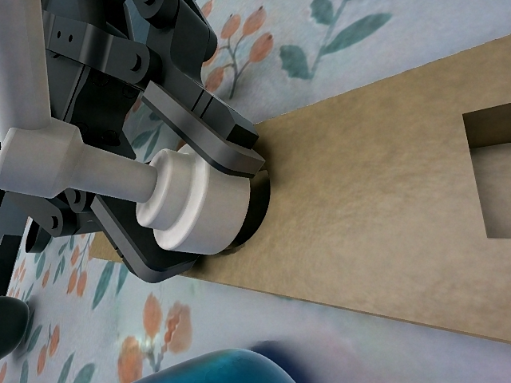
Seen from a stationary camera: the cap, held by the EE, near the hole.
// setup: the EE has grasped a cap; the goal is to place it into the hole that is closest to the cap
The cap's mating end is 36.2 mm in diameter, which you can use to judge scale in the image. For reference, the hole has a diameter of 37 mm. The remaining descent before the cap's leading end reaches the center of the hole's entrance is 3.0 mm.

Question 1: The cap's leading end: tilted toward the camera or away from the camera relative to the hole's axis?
Toward
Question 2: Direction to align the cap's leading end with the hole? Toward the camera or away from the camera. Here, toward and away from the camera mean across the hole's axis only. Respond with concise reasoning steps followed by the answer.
Leading end at (218, 203), hole at (228, 198)
Gap along the axis ≈ 3.0 mm
Pushed straight in, it lands at (223, 205)
Its miss has a component of 2.6 px away from the camera
Scale that way ≈ 1.83 px/mm
Offset = 2.6 / 1.83 = 1.4 mm
Answer: Toward
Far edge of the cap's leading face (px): (196, 196)
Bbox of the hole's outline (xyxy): [196, 152, 270, 249]
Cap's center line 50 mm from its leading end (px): (30, 153)
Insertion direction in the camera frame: [0.59, 0.27, 0.76]
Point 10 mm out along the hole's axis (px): (208, 191)
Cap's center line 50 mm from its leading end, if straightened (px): (33, 146)
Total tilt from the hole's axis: 10°
